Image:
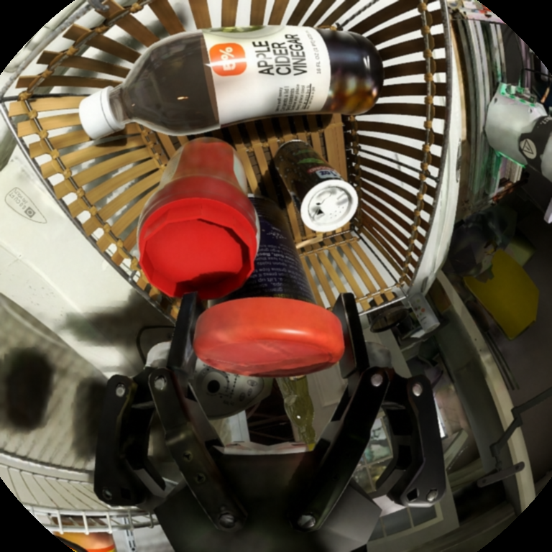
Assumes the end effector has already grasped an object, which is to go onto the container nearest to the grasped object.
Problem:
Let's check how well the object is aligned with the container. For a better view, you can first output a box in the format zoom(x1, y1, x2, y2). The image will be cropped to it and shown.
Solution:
zoom(90, 100, 430, 440)
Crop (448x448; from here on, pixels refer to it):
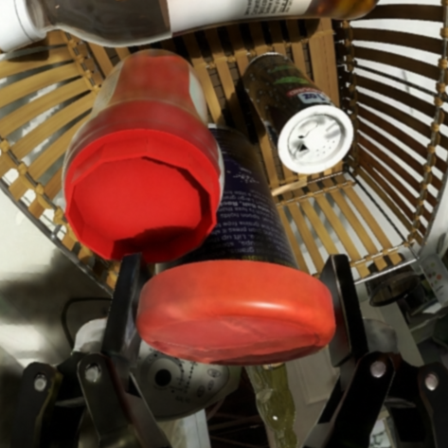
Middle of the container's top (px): (140, 219)
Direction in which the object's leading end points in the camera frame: [0.01, -0.79, 0.61]
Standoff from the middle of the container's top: 34 mm
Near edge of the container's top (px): (128, 153)
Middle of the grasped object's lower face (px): (236, 308)
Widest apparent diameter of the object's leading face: 190 px
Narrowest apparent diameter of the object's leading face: 80 px
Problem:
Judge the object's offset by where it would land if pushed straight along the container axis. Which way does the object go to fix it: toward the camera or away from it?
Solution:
Toward the camera, 12 mm.
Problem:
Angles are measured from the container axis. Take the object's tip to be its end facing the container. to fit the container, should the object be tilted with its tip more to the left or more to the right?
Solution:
left
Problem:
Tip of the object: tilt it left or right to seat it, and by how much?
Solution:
Left by 11°
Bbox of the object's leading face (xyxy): [141, 257, 331, 337]
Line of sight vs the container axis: 45 deg
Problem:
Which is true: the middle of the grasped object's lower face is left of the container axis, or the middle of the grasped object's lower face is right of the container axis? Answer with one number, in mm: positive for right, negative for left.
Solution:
+31
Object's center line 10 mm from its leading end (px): (235, 336)
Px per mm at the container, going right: 2.6
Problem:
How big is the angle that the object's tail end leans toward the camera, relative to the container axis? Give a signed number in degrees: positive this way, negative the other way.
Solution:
-5
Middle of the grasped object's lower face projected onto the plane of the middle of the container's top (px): (221, 234)
